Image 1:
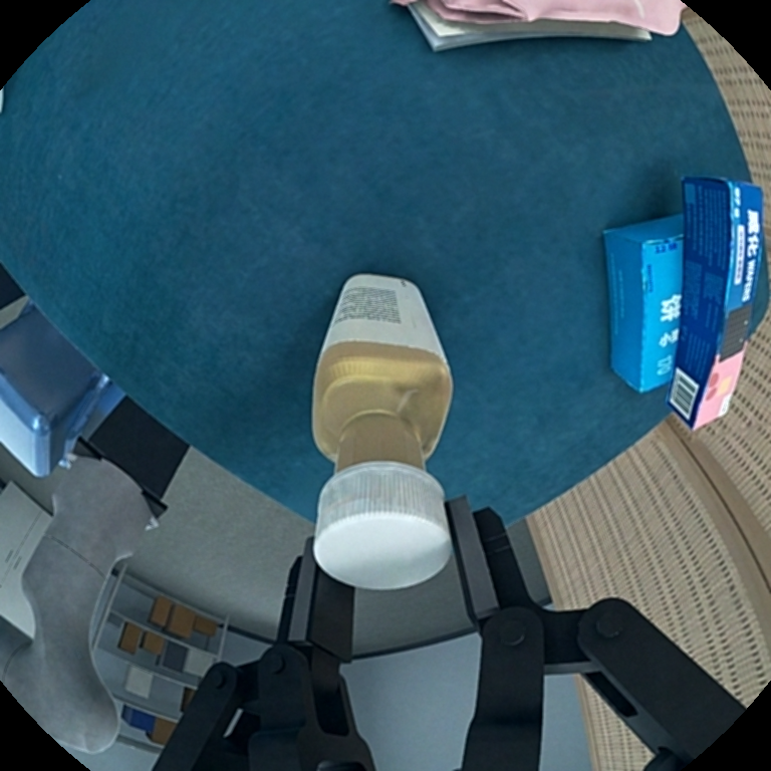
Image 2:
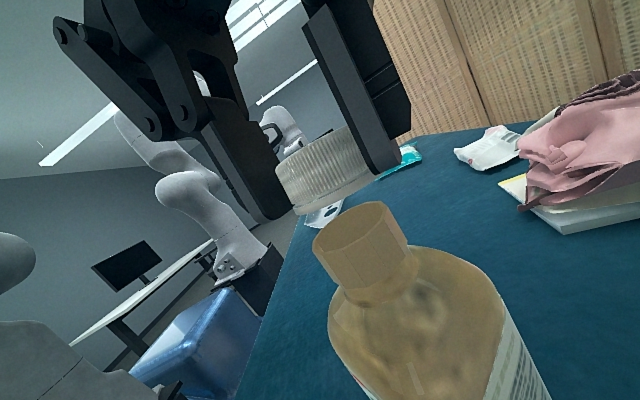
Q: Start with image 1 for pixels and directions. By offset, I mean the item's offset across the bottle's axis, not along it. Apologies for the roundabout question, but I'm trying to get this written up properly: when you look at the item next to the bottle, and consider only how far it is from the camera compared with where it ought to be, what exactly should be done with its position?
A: Move it farther from the camera

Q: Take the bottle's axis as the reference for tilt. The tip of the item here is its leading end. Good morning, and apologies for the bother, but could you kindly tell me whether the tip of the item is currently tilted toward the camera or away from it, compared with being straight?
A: Away
